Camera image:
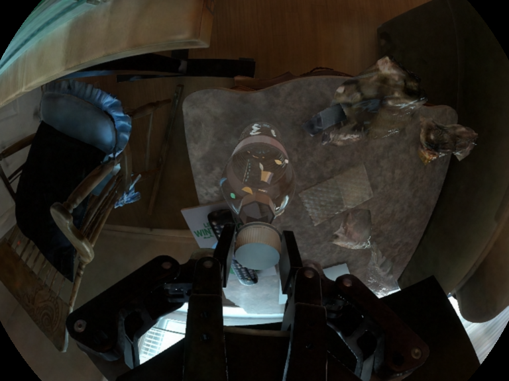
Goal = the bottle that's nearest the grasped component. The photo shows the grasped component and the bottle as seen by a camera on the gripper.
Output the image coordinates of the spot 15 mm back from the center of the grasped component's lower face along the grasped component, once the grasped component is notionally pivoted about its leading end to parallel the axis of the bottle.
(257, 255)
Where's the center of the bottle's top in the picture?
(256, 216)
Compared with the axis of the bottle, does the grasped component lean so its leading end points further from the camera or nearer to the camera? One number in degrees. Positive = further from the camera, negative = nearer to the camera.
-4
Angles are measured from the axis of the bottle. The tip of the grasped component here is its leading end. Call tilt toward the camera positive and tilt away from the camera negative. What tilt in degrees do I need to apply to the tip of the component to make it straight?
-4°
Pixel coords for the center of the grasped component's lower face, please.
(258, 238)
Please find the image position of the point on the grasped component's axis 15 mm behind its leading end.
(257, 256)
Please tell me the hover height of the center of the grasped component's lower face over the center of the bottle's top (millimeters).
8.2 mm
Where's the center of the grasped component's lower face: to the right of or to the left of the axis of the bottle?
Right
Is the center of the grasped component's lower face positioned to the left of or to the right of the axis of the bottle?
Right
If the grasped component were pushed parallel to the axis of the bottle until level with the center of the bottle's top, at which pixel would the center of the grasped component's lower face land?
(258, 230)
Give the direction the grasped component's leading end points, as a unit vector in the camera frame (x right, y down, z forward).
[0.07, -0.54, 0.84]
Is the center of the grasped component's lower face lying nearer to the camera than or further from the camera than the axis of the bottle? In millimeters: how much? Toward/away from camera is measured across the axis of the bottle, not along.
Further, 11.9 mm
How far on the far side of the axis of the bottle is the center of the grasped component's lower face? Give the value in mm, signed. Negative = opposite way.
11.9
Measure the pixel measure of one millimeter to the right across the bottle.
1.5
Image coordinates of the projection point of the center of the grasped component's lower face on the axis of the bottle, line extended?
(255, 224)
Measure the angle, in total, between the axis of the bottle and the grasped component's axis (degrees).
4 degrees
